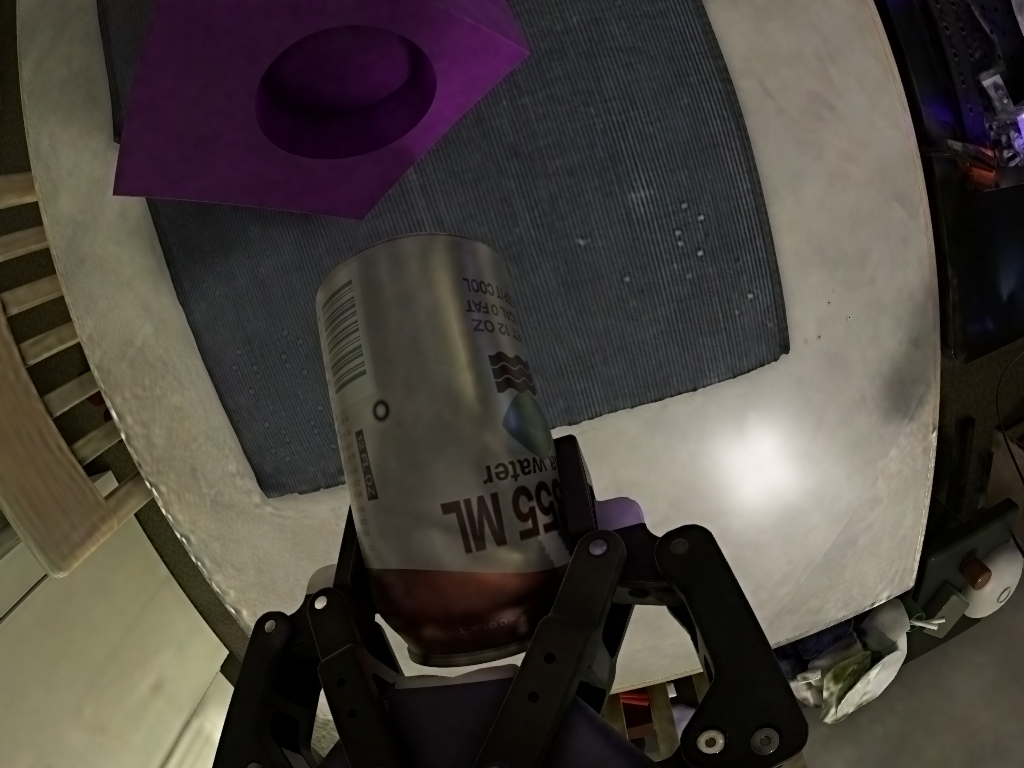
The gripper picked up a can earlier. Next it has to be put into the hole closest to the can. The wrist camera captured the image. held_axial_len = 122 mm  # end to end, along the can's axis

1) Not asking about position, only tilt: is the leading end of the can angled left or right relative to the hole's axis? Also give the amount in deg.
Right, 1°
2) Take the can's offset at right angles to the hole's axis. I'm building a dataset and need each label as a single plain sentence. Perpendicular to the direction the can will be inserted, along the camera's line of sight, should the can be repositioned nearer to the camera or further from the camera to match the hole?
It should be repositioned nearer to the camera.
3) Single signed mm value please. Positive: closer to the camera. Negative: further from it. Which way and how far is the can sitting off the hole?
-18.3
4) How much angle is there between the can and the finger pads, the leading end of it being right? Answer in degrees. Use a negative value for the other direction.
0
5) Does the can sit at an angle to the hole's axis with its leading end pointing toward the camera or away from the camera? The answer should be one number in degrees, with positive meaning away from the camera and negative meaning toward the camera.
4
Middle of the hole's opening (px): x=344, y=99
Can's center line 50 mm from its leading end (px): x=437, y=411
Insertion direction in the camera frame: [-0.26, -0.95, 0.18]
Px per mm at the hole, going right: 2.6
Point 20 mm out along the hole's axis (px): x=349, y=135
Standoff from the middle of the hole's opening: 72.1 mm
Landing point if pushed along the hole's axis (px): x=377, y=124
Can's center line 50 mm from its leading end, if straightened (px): x=439, y=413
